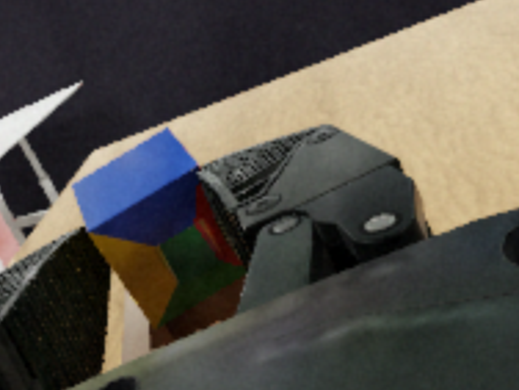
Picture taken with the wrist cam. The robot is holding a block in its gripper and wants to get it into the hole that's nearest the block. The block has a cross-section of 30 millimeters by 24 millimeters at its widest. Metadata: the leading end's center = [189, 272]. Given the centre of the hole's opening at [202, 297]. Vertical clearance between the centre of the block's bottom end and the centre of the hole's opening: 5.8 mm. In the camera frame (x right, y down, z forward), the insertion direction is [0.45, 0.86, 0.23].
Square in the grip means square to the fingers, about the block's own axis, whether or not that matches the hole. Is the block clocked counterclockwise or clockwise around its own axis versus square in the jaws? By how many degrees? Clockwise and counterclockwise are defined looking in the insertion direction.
9 degrees counterclockwise

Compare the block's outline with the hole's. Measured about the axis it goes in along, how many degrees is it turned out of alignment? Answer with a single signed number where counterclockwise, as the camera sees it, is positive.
+11 degrees

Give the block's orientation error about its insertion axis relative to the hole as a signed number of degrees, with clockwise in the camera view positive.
-11°

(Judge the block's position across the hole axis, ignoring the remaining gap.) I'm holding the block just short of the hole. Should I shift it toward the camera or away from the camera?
I should shift it toward the camera.

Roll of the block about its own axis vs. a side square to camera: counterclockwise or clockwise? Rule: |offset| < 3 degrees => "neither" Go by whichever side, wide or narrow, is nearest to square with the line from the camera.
neither

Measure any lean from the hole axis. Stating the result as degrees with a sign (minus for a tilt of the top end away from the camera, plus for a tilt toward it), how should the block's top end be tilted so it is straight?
-12°

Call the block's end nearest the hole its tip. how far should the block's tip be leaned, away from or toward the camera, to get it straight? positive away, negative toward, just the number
-12°
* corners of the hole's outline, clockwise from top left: [148, 294], [248, 250], [267, 301], [149, 351]
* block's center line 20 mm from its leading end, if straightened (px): [157, 212]
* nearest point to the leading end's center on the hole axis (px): [193, 280]
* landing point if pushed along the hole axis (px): [198, 289]
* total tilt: 13 degrees
